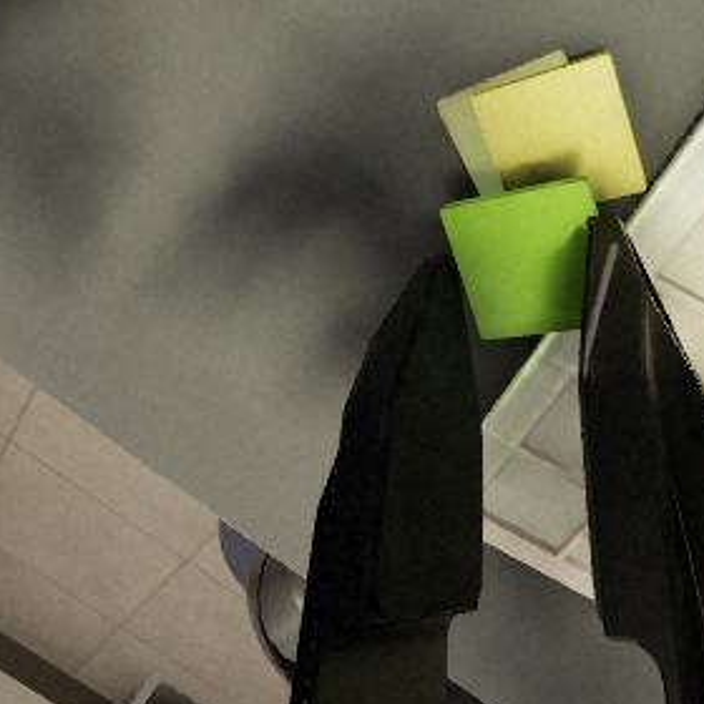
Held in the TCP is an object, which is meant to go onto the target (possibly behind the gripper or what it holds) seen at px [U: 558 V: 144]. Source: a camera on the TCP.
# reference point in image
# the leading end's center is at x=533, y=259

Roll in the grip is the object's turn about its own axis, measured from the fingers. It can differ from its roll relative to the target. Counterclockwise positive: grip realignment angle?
+2°

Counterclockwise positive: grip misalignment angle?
-2°

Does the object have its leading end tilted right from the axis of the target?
Yes

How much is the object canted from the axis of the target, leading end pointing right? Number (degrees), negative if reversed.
+5

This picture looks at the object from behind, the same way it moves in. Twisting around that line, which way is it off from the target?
Clockwise.

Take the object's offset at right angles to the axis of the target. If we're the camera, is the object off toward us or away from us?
away from us

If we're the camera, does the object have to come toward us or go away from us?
toward us

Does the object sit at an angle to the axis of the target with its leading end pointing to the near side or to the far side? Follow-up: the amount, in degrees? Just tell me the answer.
4 degrees to the far side

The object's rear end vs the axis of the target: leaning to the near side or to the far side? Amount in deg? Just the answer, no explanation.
4 degrees to the near side

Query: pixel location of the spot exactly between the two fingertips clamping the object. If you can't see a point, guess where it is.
x=525, y=240

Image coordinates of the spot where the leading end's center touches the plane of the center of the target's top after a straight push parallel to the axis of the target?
x=543, y=225

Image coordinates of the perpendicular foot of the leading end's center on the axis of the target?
x=549, y=170
